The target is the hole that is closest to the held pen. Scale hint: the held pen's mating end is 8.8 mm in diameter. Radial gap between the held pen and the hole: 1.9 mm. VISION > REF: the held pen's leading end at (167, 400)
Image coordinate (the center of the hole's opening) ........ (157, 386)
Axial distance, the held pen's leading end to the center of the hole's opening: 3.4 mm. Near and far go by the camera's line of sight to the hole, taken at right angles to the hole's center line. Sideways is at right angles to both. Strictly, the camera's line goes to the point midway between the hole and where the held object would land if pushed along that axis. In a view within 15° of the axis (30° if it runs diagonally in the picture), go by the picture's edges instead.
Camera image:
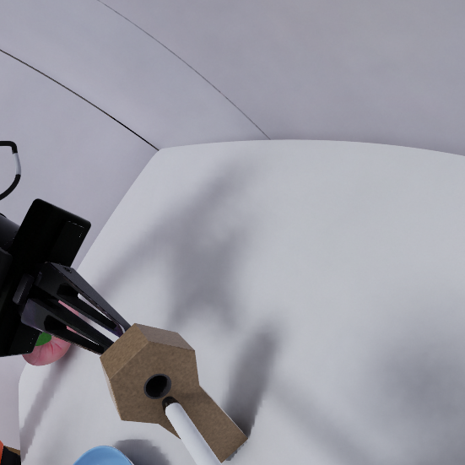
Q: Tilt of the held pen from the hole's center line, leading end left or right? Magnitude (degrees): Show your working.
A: Leading end at (167, 400)
30 mm back along its center line: (190, 436)
If it were straight, that would be at (190, 435)
The difference has a component of 0.8 px left
At about 2.24 px/mm, that's 0.8 / 2.24 = 0.4 mm
Its rear end leans asin(0.4 / 30) = 1° that way, so its leading end points right
=> 1° right
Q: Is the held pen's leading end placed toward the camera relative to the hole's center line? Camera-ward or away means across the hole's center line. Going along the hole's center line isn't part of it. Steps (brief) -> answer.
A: Leading end at (167, 400), hole at (157, 386)
Gap along the axis ≈ 3.4 mm
Pushed straight in, it lands at (164, 396)
Its miss has a component of 12.2 px away from the camera
Scale that way ≈ 1.57 px/mm
Offset = 12.2 / 1.57 = 7.8 mm
=> no
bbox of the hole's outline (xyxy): [145, 375, 169, 397]
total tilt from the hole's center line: 1°
